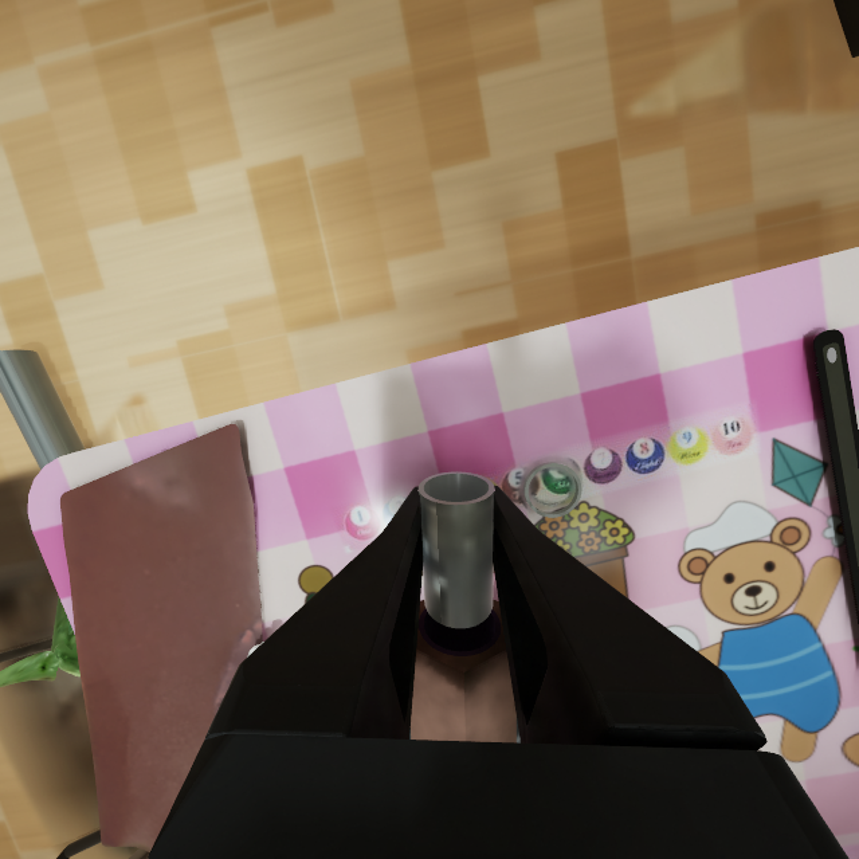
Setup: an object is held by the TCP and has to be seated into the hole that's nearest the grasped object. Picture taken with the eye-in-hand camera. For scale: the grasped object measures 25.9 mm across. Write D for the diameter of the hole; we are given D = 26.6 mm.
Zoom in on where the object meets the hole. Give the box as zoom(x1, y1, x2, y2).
zoom(310, 370, 590, 650)
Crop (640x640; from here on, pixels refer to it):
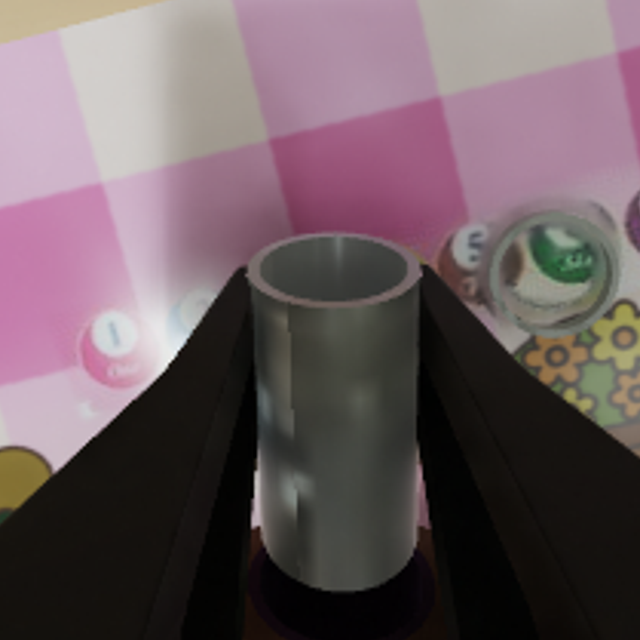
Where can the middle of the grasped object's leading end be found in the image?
(338, 524)
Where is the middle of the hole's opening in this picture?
(340, 577)
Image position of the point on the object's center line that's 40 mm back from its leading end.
(333, 307)
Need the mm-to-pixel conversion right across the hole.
6.1
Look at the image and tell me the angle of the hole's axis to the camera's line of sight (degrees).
51 degrees
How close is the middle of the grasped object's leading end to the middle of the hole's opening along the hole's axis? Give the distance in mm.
6.9 mm
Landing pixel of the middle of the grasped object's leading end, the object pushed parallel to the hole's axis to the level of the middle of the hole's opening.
(339, 562)
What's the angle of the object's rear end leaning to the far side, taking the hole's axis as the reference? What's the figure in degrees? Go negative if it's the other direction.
-8
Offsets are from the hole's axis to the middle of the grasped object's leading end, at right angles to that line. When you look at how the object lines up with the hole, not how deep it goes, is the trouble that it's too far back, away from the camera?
Yes
